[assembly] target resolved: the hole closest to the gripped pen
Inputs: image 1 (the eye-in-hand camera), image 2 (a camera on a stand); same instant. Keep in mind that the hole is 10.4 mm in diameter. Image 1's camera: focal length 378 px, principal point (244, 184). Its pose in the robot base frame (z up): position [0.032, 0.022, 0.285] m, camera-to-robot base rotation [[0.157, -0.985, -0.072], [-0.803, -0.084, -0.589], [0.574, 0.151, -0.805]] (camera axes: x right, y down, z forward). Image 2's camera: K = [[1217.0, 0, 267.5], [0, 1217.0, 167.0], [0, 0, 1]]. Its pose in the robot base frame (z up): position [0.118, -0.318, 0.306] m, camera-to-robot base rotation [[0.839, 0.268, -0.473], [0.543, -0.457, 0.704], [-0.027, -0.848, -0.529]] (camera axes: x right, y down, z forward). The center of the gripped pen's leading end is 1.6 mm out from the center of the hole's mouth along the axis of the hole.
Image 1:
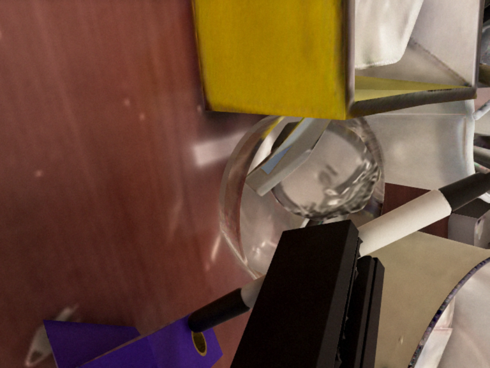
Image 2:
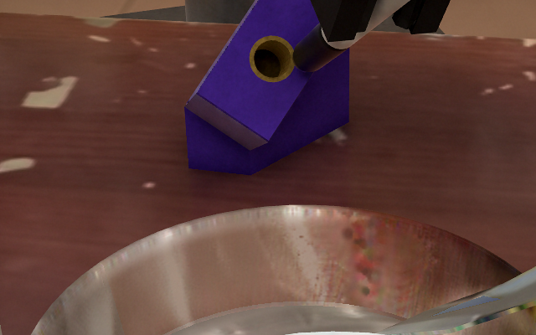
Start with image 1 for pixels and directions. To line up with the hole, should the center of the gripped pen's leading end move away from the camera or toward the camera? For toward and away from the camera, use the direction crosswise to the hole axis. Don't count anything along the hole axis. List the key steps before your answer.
Image 1: leading end at (192, 324), hole at (199, 340)
Image 2: leading end at (304, 59), hole at (272, 58)
Let g be the gap along the axis, d the offset away from image 1's camera, and s the offset downward in image 1
s ≈ -7.1 mm
In image 1 it looks -0.7 mm out along the axis: 0.92 g + 0.4 d + 0.01 s = -0.7
In image 2 it looks 6.7 mm out along the axis: 0.21 g - 0.96 d - 0.2 s = 6.7
Solving: g = 1.6 mm, d = -5.2 mm
=> Away

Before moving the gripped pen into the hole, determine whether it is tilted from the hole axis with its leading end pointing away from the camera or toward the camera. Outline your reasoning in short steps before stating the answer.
If it were straight, the gripped pen would be seen about 66° from end-on
It's seen about 56° from end-on
Its tail end leans 66 - 56 = 10° toward the camera, so its leading end points away from the camera
=> Away

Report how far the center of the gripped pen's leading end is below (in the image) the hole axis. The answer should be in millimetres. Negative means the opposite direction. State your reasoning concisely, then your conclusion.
Leading end at (192, 324), hole at (199, 340)
Gap along the axis ≈ 1.6 mm
Pushed straight in, it lands at (188, 326)
Its miss has a component of 17.5 px up in the image
Scale that way ≈ 2.45 px/mm
Offset = 17.5 / 2.45 = 7.1 mm
=> -7.1
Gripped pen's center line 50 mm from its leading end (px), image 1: (292, 274)
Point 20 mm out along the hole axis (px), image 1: (240, 322)
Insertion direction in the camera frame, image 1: [-0.88, 0.44, 0.15]
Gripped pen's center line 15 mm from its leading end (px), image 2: (321, 45)
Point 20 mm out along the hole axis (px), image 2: (284, 48)
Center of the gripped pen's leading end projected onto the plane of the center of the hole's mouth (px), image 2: (303, 60)

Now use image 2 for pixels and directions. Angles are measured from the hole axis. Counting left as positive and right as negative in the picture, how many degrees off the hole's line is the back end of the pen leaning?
-7°

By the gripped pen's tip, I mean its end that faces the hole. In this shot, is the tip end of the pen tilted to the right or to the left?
It's tilted to the left.

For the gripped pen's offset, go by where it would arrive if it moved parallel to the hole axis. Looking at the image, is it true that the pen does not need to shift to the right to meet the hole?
Yes

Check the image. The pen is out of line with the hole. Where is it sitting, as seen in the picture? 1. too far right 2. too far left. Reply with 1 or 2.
1
